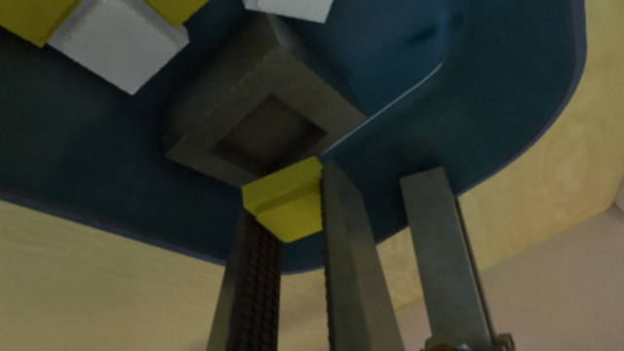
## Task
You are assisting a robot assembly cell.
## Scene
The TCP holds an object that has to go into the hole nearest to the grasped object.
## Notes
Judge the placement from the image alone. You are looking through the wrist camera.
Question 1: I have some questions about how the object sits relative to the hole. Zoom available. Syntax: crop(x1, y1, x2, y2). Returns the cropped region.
crop(150, 0, 430, 280)
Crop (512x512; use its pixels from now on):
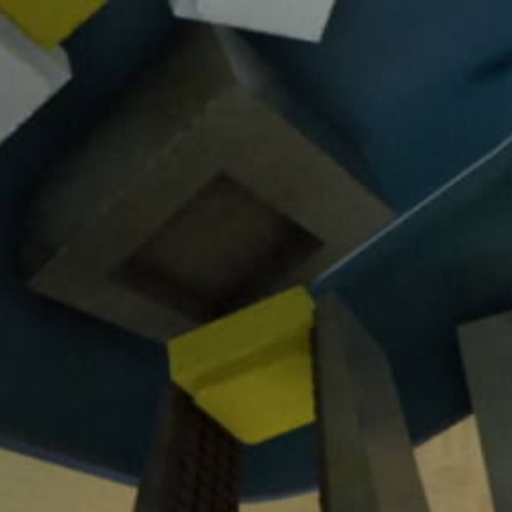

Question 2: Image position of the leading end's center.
(264, 349)

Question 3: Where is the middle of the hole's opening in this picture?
(219, 260)

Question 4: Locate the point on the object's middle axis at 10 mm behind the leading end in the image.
(272, 386)

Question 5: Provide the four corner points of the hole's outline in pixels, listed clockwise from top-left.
(103, 278), (220, 169), (327, 243), (219, 332)

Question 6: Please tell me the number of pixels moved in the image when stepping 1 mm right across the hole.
4.4

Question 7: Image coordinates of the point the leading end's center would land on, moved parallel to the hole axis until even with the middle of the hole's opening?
(242, 284)

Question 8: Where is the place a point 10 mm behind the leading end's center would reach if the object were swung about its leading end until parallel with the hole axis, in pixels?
(277, 385)

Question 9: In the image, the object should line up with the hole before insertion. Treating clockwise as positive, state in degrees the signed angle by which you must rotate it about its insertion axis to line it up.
-16°

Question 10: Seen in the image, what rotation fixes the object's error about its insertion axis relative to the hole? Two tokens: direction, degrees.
anticlockwise 16

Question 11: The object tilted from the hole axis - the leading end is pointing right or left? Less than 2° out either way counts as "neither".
right

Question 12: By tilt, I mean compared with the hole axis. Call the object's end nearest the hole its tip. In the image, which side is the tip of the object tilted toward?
Right

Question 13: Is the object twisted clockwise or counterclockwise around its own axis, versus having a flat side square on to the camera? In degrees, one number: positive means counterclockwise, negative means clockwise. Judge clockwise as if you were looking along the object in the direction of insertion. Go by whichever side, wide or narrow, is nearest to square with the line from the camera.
19

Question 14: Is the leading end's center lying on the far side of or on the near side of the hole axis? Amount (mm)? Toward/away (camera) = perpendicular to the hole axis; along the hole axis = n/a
10.4 mm to the far side

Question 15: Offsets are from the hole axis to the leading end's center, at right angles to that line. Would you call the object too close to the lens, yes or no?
No
